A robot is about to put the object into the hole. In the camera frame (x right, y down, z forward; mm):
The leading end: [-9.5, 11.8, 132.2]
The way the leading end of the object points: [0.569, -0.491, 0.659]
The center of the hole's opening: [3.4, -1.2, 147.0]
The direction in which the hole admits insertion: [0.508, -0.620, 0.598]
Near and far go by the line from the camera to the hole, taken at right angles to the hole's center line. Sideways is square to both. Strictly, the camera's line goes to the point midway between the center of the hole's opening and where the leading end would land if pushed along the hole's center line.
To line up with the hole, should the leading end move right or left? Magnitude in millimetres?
Right, 1.7 mm
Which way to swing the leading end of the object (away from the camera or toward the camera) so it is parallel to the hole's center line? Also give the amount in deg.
Toward, 5.0 degrees
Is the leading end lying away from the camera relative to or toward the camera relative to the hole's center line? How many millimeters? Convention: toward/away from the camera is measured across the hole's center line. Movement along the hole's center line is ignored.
Toward, 0.9 mm
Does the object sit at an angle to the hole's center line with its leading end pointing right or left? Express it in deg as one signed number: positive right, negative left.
7.4
